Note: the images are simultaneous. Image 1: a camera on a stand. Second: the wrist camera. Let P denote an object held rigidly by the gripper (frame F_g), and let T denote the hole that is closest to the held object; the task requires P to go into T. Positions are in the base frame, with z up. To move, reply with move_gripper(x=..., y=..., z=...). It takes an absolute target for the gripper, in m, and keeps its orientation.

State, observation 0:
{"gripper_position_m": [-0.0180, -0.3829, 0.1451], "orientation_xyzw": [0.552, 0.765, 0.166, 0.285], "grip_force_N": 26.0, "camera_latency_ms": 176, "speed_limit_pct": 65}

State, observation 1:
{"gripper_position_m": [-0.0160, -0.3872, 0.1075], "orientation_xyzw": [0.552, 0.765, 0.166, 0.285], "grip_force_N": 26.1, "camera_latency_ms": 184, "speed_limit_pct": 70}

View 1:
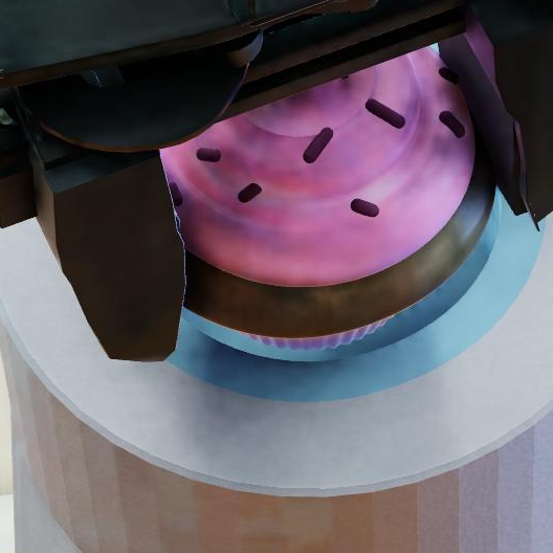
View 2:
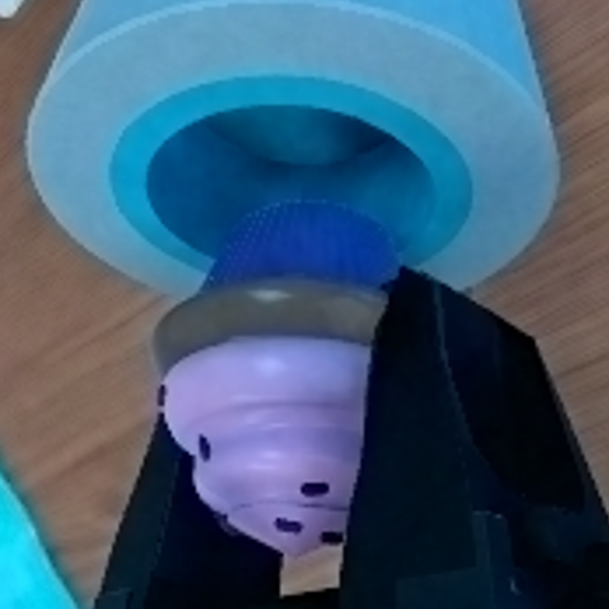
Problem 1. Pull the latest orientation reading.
[0.552, 0.765, 0.166, 0.285]
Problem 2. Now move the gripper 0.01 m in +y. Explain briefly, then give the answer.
Now at [-0.0160, -0.3872, 0.1075]
Move by [0.0000, 0.0100, 0.0000]
x: -0.0160 + 0.0000 = -0.0160
y: -0.3872 + 0.0100 = -0.3772
z: 0.1075 + 0.0000 = 0.1075
Answer: move_gripper(x=-0.0160, y=-0.3772, z=0.1075)
